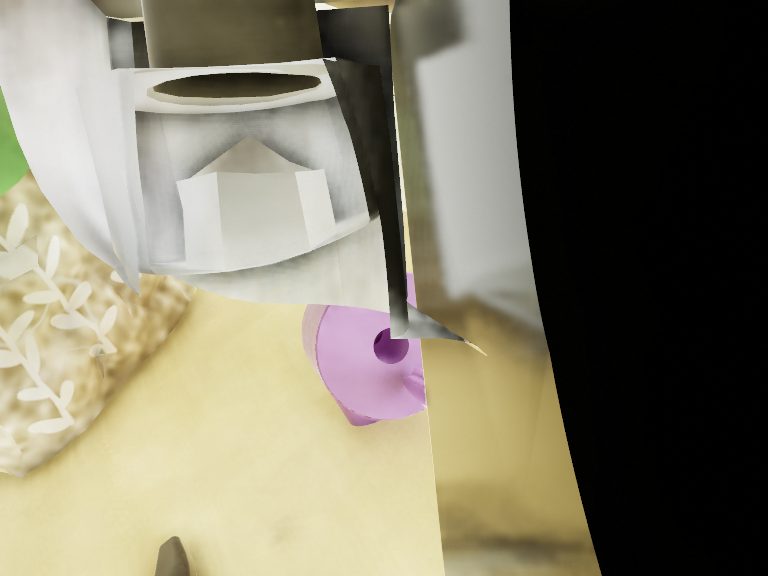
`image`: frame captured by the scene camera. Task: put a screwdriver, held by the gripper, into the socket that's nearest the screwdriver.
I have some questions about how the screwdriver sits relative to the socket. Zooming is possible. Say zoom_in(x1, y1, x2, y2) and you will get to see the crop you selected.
zoom_in(350, 290, 510, 450)
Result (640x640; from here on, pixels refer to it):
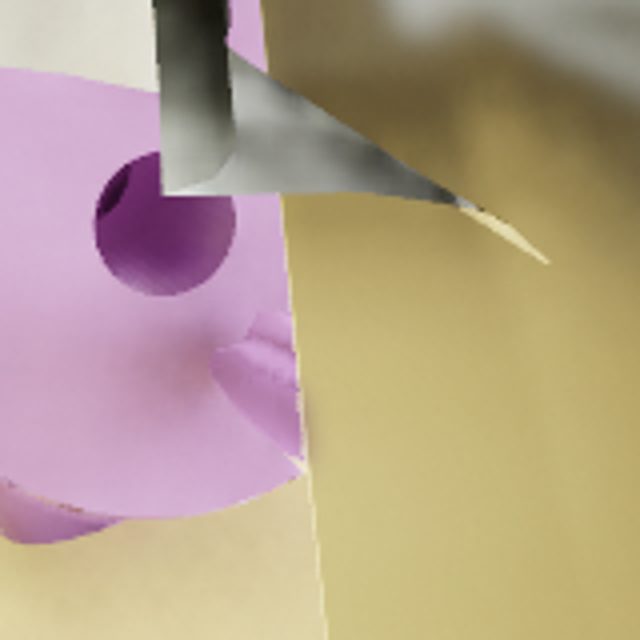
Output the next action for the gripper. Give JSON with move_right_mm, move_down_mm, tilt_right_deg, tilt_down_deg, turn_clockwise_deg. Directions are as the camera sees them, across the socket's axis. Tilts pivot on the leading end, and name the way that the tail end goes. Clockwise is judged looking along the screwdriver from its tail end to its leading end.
{"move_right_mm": -4.5, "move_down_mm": -7.4, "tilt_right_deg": 6, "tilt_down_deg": 5, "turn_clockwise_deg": 0}
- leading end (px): [251, 356]
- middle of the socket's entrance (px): [165, 223]
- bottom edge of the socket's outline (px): [165, 296]
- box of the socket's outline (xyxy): [93, 150, 235, 296]
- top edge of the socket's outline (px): [165, 150]
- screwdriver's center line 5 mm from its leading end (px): [266, 366]
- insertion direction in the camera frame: [-0.23, -0.06, 0.97]
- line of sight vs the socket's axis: 16.2°
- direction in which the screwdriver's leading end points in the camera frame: [-0.12, 0.02, 0.99]
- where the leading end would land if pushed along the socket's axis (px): [241, 348]
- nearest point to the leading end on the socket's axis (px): [174, 229]
